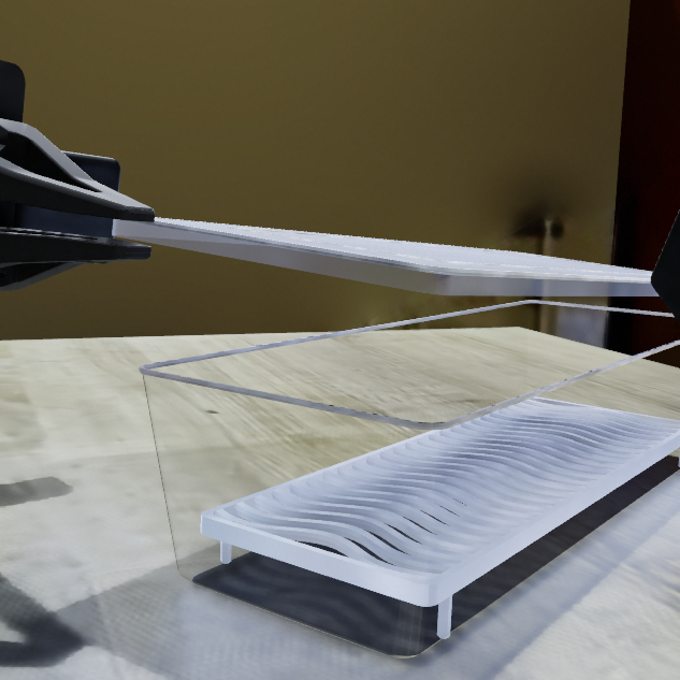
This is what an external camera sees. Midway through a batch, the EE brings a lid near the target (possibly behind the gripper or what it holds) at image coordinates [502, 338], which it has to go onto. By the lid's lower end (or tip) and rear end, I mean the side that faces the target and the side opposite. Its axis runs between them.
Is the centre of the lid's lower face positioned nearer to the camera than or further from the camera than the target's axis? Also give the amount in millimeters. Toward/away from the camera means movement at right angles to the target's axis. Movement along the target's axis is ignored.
Hard to tell from this view: probably between 10.0 mm nearer and 3.0 mm further. I'd look again from closer, or from another side.

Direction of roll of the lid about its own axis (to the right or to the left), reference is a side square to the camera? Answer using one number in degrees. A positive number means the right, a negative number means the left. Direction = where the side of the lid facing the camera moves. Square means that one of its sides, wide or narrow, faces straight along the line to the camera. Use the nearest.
-26

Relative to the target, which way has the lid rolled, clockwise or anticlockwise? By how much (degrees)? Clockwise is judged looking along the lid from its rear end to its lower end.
1° anticlockwise

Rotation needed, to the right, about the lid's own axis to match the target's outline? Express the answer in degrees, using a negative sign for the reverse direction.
-1

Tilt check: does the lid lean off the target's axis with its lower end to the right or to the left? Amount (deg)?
5° left

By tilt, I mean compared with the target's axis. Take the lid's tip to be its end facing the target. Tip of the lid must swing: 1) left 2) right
2

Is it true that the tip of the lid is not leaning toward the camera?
No

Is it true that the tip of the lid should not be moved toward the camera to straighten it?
Yes

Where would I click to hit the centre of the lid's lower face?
(494,273)

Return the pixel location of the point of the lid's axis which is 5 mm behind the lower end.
(496,259)

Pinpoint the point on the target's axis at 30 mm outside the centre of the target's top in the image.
(507,259)

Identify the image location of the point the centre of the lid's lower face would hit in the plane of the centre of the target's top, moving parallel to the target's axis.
(490,337)

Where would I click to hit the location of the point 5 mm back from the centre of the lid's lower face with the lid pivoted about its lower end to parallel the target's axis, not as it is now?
(495,259)
